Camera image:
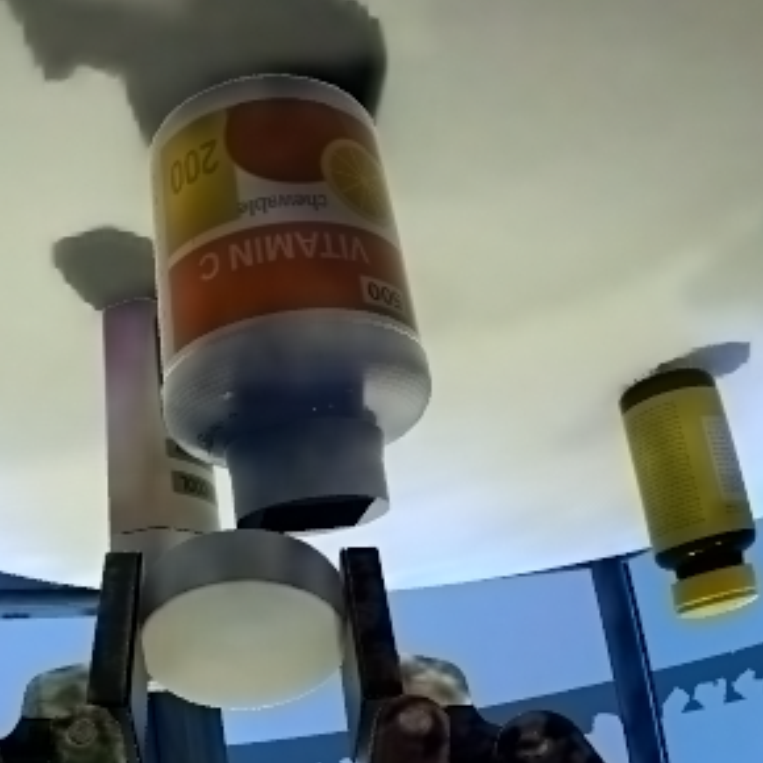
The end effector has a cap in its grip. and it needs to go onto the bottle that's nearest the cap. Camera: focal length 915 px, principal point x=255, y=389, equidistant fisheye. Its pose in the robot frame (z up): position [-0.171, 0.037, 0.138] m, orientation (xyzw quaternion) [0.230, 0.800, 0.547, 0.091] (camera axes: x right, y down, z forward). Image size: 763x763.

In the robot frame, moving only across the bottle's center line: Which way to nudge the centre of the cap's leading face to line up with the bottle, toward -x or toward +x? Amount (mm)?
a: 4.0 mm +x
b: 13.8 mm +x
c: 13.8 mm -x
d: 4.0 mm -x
c
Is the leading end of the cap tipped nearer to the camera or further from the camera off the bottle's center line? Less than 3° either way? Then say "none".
further
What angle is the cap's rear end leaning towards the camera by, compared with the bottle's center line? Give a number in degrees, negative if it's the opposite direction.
32.3
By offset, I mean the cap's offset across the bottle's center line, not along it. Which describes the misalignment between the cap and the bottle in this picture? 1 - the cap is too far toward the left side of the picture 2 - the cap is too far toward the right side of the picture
1
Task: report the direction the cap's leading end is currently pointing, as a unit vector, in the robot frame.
[0.20, 0.49, -0.85]
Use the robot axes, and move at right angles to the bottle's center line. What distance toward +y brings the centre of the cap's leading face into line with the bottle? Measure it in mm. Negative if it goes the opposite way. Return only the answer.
7.8
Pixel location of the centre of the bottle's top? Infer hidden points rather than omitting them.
x=313, y=517
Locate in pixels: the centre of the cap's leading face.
x=241, y=601
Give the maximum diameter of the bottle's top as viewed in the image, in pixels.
155
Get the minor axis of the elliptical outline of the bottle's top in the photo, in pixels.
38
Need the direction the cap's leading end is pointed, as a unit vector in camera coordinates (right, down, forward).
[-0.04, -0.57, 0.82]
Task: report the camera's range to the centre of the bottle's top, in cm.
18.3 cm
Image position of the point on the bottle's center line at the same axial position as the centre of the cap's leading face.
x=323, y=593
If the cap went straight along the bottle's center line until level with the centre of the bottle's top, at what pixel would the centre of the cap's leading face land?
x=233, y=525
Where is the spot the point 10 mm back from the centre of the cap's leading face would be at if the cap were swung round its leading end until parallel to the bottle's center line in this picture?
x=247, y=652
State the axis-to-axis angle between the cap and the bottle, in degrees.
32.3
